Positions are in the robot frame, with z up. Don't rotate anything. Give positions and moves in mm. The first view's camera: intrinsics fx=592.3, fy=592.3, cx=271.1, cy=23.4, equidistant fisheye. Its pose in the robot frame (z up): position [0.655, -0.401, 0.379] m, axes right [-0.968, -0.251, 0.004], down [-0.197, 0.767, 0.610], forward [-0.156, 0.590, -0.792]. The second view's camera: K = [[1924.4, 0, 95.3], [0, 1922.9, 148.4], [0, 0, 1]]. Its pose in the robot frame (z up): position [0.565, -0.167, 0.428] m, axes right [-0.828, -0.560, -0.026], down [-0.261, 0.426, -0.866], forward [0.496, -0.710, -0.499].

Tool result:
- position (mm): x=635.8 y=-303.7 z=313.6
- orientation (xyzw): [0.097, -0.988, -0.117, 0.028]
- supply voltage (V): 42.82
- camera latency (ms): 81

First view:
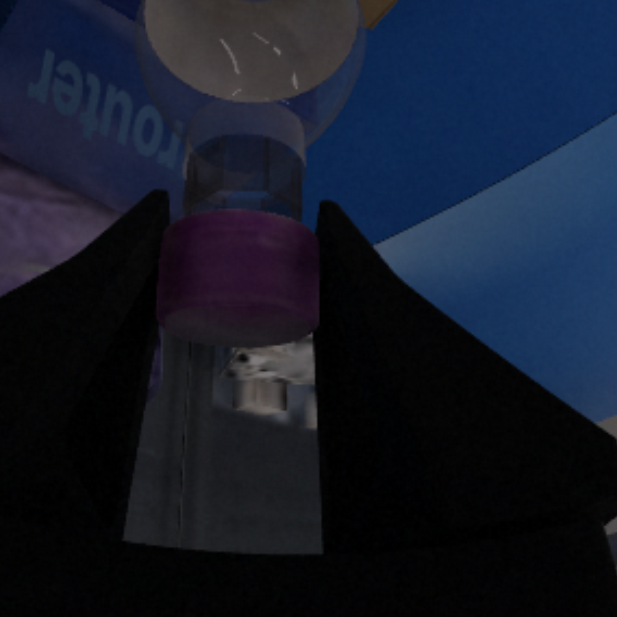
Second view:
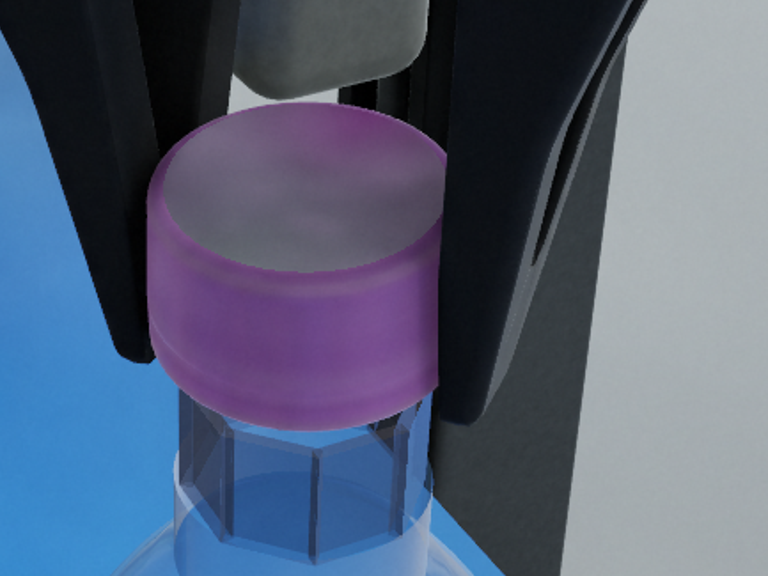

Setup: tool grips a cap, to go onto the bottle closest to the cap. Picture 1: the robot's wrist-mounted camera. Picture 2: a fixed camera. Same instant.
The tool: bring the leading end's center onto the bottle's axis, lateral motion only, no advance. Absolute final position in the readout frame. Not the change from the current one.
x=635.4 y=-303.5 z=313.6
